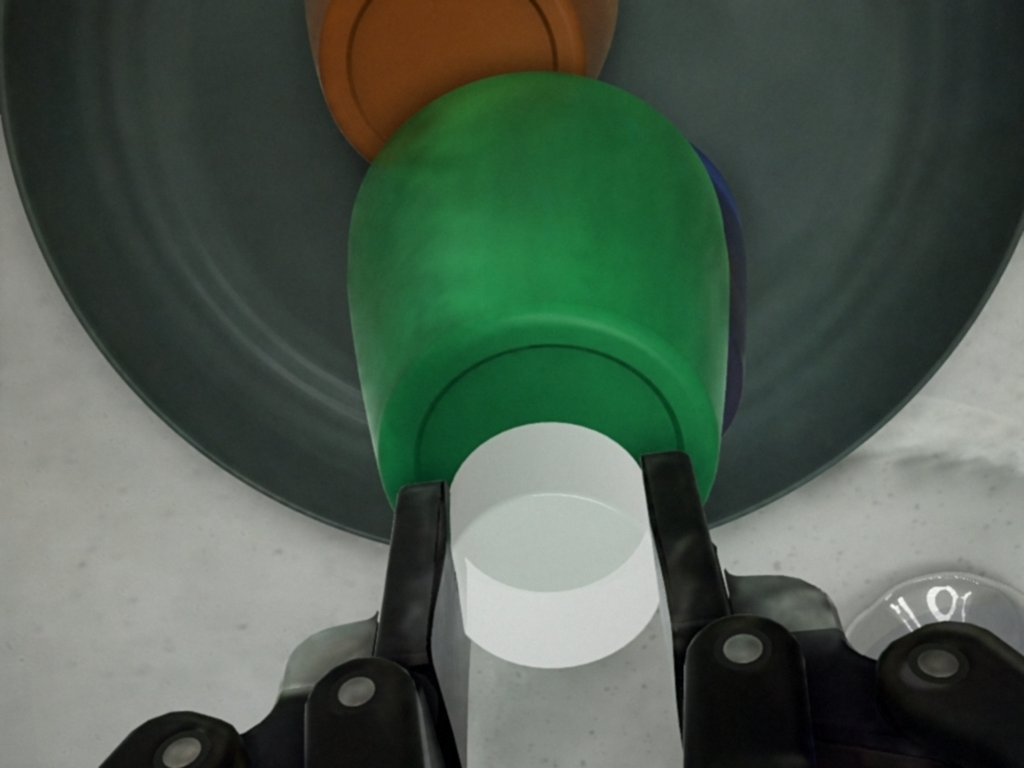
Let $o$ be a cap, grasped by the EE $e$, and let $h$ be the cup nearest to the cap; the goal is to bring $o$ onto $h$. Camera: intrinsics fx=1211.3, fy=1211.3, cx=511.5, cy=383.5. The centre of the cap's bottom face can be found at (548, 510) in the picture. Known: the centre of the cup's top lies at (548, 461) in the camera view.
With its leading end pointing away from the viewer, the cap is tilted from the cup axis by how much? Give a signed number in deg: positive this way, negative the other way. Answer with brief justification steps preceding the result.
If it were straight, the cap would be seen about 35° from end-on
It's seen about 34° from end-on
Its tail end leans 35 - 34 = 1° toward the viewer, so its leading end points away from the viewer
=> 1

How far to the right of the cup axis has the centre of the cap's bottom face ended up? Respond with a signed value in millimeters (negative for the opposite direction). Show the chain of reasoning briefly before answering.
Leading end at (548, 510), cup at (548, 461)
Gap along the axis ≈ 7.9 mm
Pushed straight on, it lands at (547, 480)
Its miss has a component of 2.7 px to the left
Scale that way ≈ 6.65 px/mm
Offset = 2.7 / 6.65 = 0.4 mm
=> -0.4

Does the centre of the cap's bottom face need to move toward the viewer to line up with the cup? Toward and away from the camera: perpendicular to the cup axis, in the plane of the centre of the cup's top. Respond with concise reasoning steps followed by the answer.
Leading end at (548, 510), cup at (548, 461)
Gap along the axis ≈ 7.9 mm
Pushed straight on, it lands at (547, 480)
Its miss has a component of 18.8 px away from the viewer
Scale that way ≈ 5.58 px/mm
Offset = 18.8 / 5.58 = 3.4 mm
=> yes
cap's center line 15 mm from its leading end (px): (552, 573)
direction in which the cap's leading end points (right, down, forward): [-0.01, -0.47, 0.88]
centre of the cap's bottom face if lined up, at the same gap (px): (550, 491)
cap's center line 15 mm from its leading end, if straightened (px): (552, 574)
